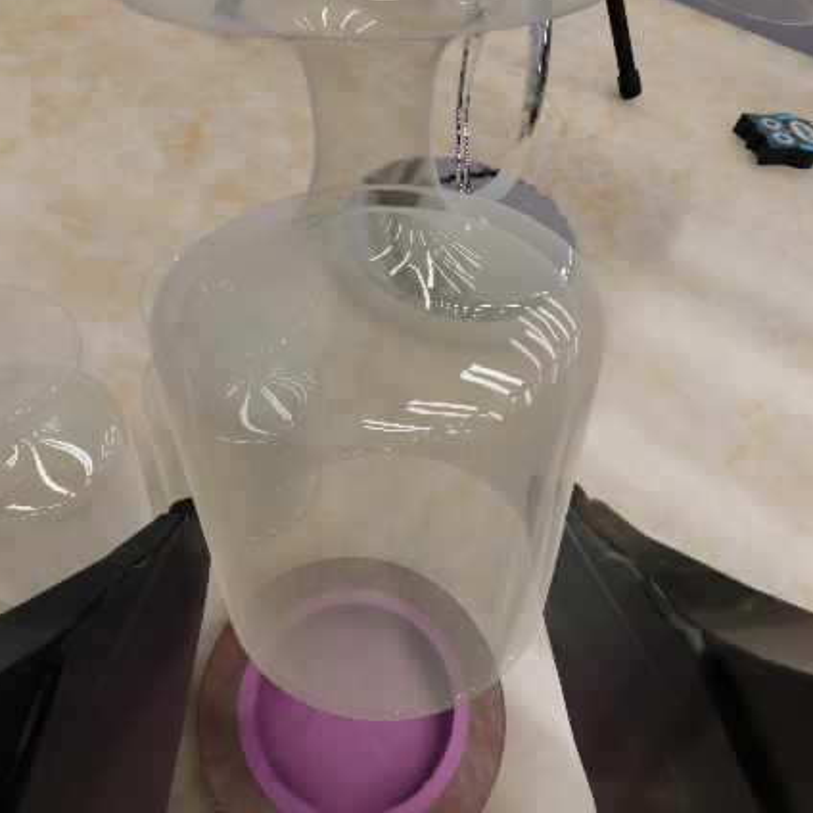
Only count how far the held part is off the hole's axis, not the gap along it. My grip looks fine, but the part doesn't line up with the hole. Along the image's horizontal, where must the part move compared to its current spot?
To the right of it.
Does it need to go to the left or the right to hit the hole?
right
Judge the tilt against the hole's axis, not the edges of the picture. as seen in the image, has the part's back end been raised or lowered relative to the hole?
it's been raised.
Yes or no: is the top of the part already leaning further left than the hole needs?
yes
